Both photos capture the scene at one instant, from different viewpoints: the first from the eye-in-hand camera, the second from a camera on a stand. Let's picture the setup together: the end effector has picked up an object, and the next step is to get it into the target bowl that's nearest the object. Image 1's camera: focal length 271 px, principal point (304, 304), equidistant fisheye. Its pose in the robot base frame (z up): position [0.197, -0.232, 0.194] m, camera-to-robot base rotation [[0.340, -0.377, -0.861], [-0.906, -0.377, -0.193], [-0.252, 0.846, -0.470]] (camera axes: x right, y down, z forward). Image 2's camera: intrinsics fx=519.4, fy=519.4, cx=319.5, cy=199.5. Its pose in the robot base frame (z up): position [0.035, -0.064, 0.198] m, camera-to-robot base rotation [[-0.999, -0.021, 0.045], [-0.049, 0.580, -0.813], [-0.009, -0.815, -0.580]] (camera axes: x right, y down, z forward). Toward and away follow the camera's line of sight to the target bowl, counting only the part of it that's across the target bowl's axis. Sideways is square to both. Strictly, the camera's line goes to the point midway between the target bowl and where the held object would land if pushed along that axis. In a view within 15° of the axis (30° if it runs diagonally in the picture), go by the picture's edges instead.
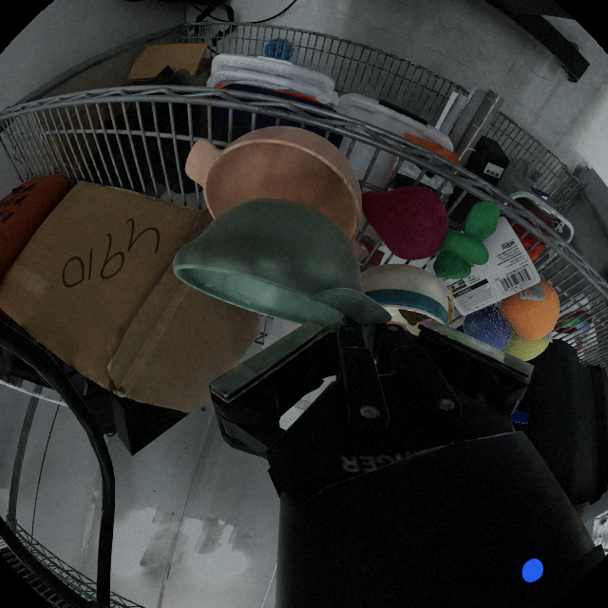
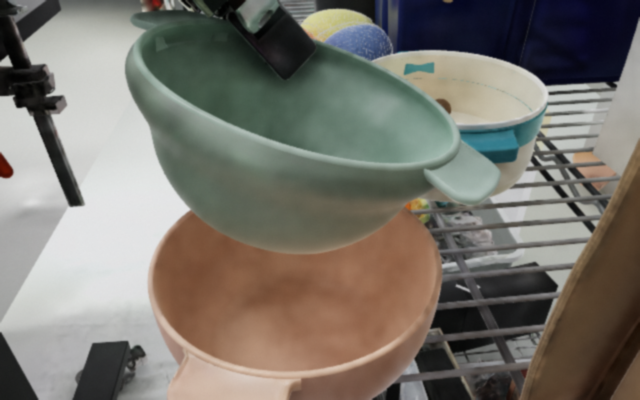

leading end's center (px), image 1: (290, 231)
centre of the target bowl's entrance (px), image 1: (276, 213)
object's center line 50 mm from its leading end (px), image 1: (267, 303)
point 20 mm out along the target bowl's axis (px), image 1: (267, 232)
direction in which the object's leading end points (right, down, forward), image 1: [0.27, -0.95, 0.18]
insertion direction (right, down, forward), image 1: [0.25, -0.85, 0.47]
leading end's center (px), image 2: (273, 194)
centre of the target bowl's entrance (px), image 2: (296, 254)
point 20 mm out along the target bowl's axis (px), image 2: (294, 215)
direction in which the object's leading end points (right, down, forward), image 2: [-0.29, 0.82, 0.50]
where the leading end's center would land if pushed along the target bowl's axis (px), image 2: (275, 232)
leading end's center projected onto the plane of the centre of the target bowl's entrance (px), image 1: (298, 211)

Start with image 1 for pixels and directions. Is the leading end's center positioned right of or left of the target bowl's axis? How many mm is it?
right, 14 mm

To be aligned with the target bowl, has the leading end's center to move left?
yes

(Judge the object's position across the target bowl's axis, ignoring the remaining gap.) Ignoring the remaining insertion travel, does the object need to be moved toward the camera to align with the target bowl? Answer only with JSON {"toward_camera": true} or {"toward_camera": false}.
{"toward_camera": false}

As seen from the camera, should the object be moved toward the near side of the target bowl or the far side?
far

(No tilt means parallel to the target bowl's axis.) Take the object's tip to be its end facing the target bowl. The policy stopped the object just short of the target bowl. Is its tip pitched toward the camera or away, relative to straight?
Its tip is pitched toward the camera.

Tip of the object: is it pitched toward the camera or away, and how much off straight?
Toward, 17°

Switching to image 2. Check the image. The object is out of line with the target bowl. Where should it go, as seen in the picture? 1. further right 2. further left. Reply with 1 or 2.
1

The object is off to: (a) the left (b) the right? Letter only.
a
